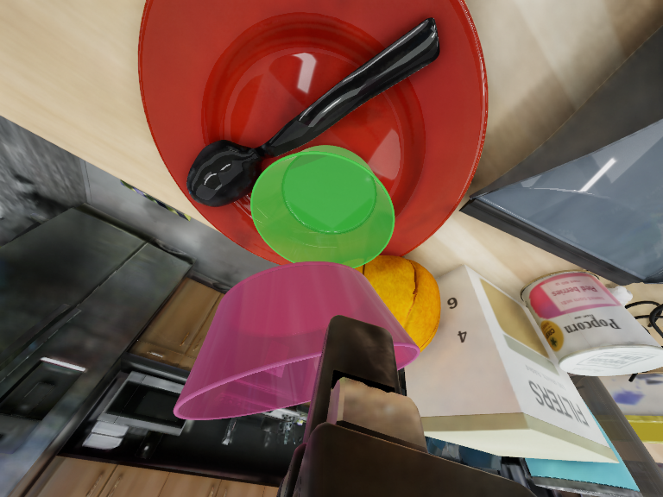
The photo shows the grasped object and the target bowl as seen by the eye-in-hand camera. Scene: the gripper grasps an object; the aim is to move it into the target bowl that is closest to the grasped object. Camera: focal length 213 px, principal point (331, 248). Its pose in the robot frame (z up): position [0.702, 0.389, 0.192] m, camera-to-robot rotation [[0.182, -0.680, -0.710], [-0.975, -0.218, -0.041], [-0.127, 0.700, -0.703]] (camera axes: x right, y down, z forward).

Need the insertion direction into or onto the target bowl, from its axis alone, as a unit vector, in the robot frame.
[0.00, 0.00, -1.00]

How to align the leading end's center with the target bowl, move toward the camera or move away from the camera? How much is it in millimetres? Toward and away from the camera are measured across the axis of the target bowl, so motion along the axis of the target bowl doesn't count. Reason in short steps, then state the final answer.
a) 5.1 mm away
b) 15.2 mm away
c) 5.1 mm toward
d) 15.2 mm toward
Leading end at (299, 303), target bowl at (320, 224)
Gap along the axis ≈ 66.8 mm
Pushed straight in, it lands at (316, 237)
Its miss has a component of 13.2 px away from the camera
Scale that way ≈ 0.87 px/mm
Offset = 13.2 / 0.87 = 15.2 mm
So: d

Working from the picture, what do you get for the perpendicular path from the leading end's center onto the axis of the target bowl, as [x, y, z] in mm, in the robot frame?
[15.2, -1.4, 0.0]

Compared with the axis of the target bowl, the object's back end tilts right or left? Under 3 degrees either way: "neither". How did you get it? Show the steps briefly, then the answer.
Leading end at (299, 303)
30 mm back along its center line: (305, 350)
If it were straight, that would be at (287, 350)
The difference has a component of 18.5 px right
At about 1.74 px/mm, that's 18.5 / 1.74 = 10.6 mm
Its back end leans asin(10.6 / 30) = 21° that way, so its leading end points left
So: Right

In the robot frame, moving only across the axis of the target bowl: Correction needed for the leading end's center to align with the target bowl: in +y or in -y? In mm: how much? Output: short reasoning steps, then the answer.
Move right ≈ 0.6 mm, along [-0.05, -1.00, 0.00]
Move away from the camera ≈ -15.2 mm, along [-1.00, 0.05, 0.00]
y: 0.6 × -1.0 + -15.2 × 0.05 = -1.4 mm
So: -y, 1.4 mm

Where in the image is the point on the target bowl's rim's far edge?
(309, 266)

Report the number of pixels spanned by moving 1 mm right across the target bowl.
1.2

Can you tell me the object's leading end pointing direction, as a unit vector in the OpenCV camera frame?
[-0.22, -0.75, 0.63]

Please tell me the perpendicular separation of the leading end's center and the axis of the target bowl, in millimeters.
15.2 mm
